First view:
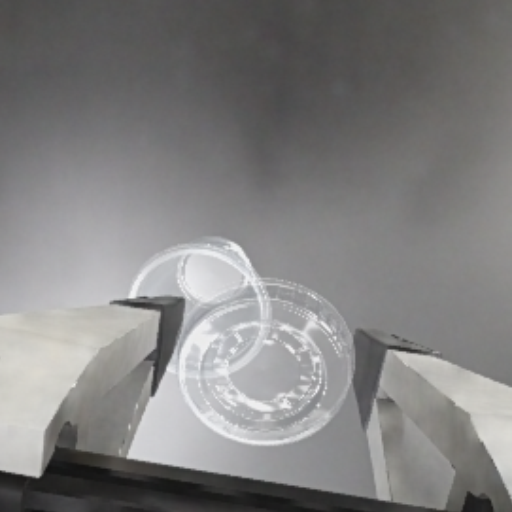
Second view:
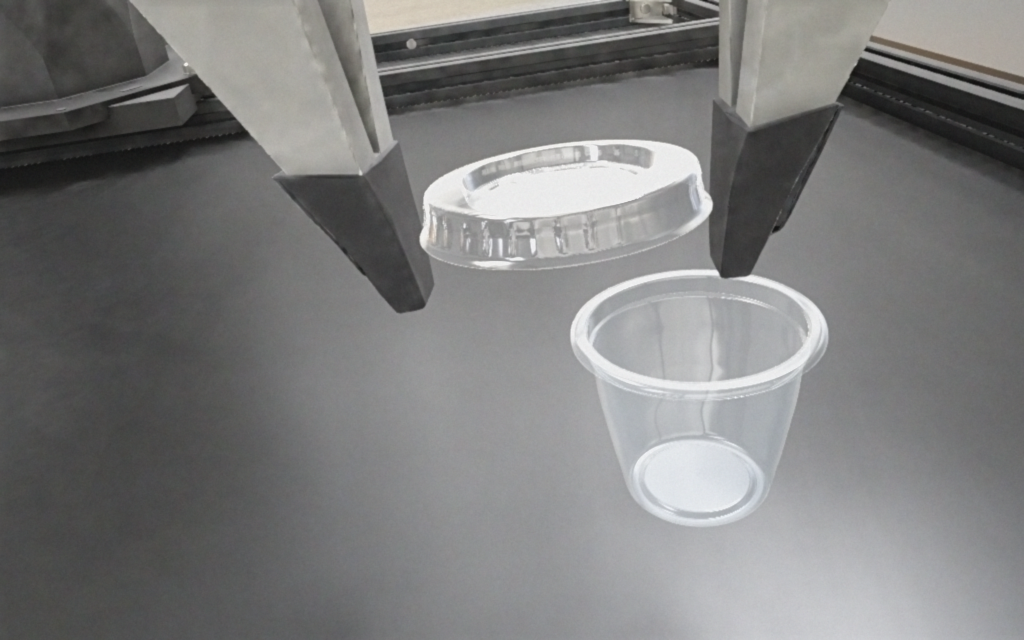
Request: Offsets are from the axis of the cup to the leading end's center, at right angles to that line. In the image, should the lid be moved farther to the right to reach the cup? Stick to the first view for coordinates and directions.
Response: No

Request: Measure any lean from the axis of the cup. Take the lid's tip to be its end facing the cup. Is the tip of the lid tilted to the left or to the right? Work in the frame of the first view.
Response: The tip is tilted to the left.

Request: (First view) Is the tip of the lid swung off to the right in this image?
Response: No.

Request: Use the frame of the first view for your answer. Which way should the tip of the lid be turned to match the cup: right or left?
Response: Right

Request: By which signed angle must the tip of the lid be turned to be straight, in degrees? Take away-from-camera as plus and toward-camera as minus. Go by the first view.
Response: +4°

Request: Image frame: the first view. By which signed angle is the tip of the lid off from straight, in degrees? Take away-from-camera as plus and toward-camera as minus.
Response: -4°
